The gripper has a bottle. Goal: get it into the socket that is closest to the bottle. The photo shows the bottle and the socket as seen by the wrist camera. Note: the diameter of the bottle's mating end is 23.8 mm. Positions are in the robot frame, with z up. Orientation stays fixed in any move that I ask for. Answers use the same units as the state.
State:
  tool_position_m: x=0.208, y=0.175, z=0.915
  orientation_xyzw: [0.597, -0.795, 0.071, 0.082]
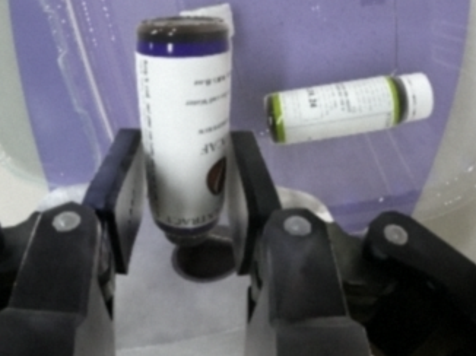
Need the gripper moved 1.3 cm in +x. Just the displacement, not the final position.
x=0.013, y=0.000, z=0.000
